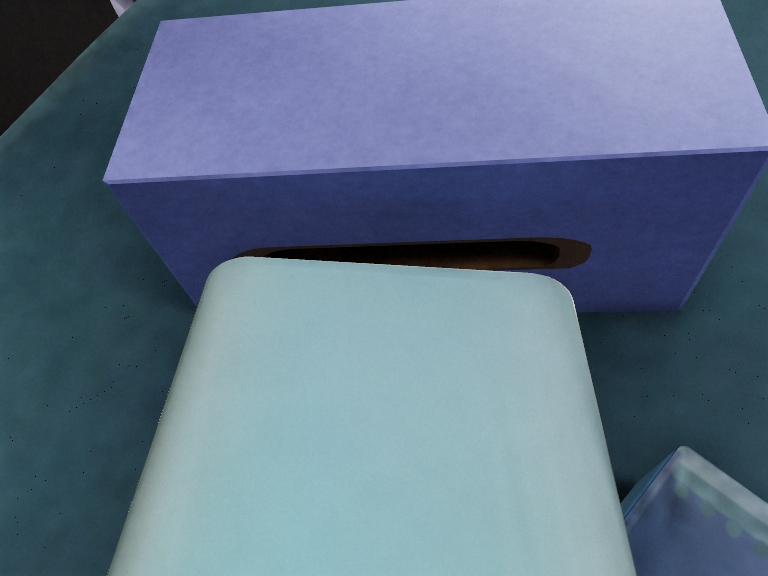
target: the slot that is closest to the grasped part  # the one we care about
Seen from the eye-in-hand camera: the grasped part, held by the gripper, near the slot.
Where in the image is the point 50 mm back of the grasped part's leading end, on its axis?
[382, 506]

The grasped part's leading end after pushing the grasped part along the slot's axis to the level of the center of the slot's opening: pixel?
[392, 196]

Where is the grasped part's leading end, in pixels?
[389, 270]

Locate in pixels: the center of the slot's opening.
[406, 258]

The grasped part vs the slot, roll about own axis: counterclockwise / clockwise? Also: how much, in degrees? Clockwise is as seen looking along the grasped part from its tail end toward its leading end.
clockwise, 9 degrees

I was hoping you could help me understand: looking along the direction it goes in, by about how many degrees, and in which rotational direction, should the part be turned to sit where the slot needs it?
9° counterclockwise

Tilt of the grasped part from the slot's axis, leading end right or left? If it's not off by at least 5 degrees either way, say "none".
none

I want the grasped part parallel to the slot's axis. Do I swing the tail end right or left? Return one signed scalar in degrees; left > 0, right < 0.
0

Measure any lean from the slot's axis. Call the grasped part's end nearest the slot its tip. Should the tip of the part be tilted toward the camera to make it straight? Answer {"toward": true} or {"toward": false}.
{"toward": true}

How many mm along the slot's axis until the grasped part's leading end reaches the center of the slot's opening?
19.6 mm

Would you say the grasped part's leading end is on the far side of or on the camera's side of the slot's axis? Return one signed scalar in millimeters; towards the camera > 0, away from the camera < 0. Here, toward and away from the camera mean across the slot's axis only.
24.2

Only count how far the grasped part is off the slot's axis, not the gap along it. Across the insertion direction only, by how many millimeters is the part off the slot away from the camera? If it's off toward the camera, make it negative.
-24.2 mm

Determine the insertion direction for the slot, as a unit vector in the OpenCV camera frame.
[0.04, -0.85, 0.52]

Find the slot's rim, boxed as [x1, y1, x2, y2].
[263, 241, 560, 274]
